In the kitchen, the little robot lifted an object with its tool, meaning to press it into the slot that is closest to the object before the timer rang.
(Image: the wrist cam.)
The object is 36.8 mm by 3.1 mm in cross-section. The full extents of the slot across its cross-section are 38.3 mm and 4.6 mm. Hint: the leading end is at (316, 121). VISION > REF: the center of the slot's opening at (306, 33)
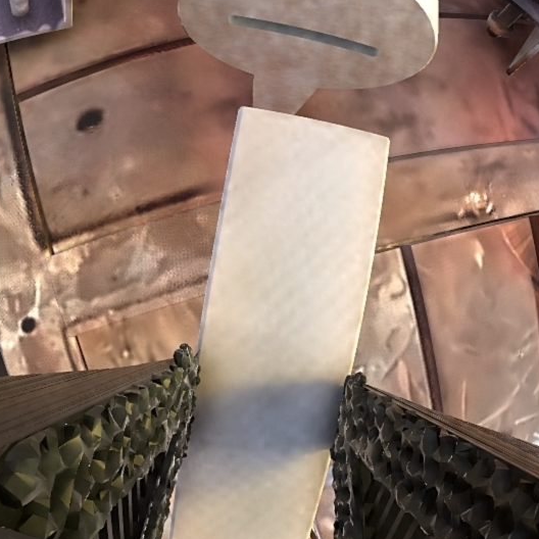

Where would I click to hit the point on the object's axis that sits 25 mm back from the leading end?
(300, 220)
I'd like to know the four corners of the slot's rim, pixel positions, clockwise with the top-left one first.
(228, 14), (383, 50), (376, 57), (227, 24)
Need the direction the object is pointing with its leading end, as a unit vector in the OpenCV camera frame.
[0.17, -0.97, -0.16]
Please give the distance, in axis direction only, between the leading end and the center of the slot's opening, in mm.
23.2 mm
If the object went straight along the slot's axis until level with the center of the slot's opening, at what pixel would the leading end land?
(326, 43)
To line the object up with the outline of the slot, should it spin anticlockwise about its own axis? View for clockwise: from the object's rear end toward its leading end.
No
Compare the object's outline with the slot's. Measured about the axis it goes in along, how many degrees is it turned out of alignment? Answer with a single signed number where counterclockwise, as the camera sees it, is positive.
+4 degrees
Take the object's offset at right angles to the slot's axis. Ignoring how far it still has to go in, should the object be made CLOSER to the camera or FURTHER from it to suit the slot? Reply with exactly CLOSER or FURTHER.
CLOSER
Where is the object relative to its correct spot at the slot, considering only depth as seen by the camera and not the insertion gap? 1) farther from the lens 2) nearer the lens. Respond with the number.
1
